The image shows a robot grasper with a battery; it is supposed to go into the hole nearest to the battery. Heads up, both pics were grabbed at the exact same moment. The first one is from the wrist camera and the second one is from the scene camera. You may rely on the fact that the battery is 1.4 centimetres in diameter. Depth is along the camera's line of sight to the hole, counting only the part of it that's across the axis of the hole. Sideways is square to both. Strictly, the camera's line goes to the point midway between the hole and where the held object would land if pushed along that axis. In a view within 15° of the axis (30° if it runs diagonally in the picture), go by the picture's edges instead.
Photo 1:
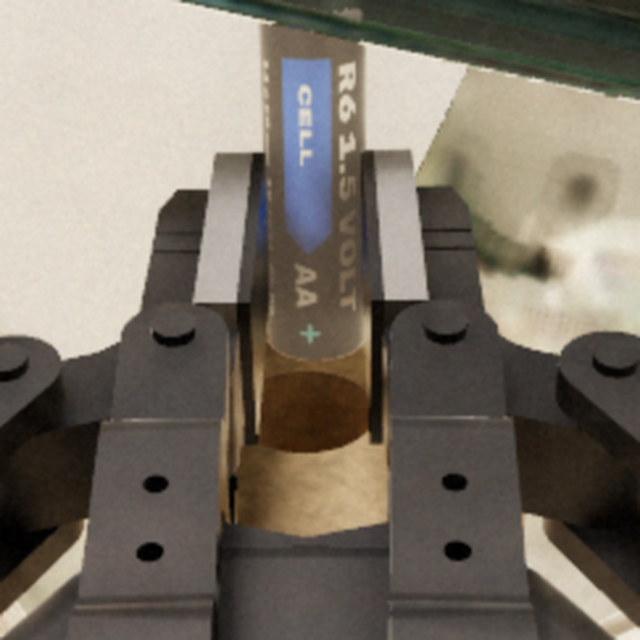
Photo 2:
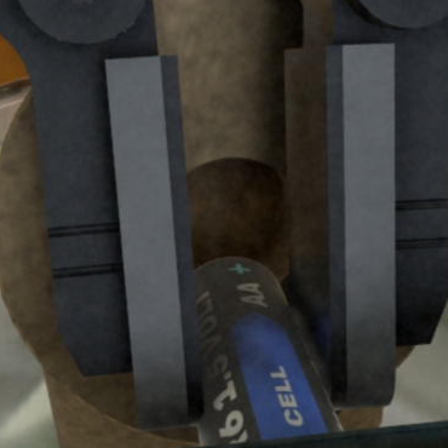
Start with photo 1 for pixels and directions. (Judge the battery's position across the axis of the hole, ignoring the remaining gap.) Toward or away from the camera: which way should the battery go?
Toward the camera
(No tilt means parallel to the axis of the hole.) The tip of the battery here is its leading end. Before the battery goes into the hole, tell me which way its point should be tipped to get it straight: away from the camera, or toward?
Away
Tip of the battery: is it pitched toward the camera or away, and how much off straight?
Toward, 7°
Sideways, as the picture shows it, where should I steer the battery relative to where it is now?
Further left
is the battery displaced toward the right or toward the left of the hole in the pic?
toward the right
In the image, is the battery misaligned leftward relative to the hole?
No
